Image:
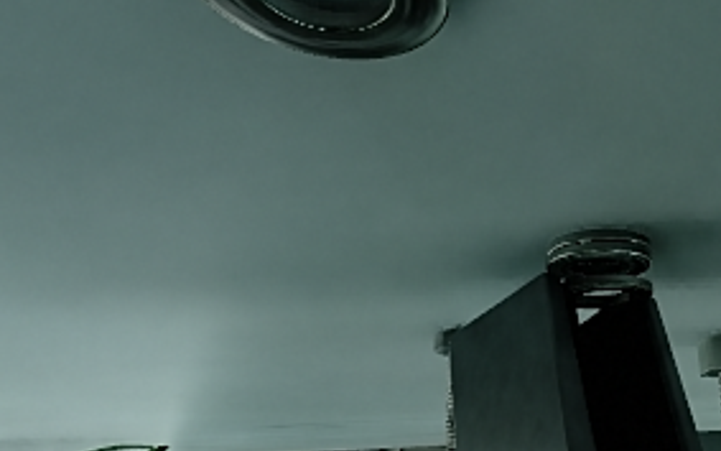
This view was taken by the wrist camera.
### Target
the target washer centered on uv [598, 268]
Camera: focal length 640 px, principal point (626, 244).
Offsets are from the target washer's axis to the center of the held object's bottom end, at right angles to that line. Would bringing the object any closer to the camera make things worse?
No
